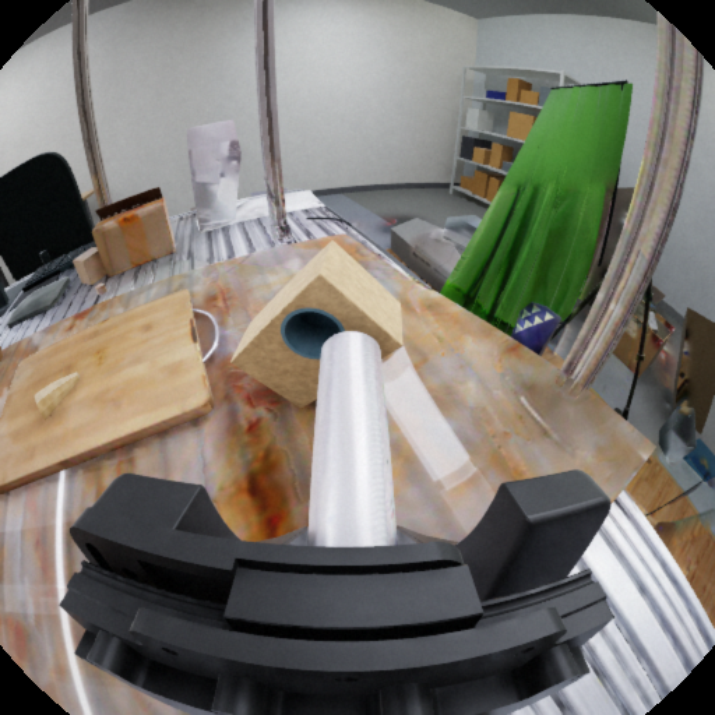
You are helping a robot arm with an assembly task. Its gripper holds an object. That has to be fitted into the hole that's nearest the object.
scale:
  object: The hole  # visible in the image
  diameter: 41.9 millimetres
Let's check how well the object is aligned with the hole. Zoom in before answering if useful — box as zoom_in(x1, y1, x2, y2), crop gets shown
zoom_in(180, 310, 480, 610)
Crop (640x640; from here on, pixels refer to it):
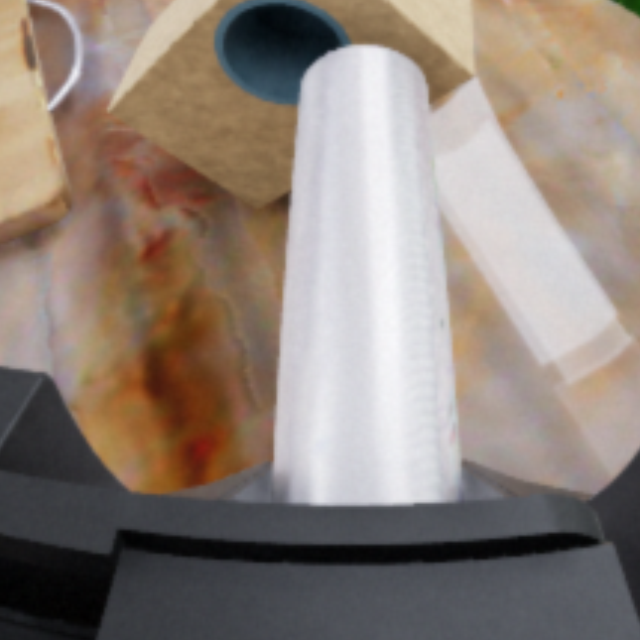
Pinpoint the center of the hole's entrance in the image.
(283, 54)
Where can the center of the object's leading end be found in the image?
(364, 91)
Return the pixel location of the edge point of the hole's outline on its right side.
(343, 66)
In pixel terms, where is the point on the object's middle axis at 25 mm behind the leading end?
(364, 149)
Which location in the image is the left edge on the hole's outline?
(223, 41)
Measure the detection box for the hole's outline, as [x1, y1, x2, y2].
[223, 3, 344, 98]
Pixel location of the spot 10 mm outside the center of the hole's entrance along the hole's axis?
(277, 73)
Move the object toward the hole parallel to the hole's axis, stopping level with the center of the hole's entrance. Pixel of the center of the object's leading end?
(367, 67)
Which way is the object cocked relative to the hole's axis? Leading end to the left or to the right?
left
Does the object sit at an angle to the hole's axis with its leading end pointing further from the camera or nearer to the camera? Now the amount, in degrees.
0 deg
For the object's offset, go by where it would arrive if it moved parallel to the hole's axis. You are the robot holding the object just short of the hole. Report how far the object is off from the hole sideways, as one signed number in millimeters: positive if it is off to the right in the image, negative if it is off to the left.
+29 mm
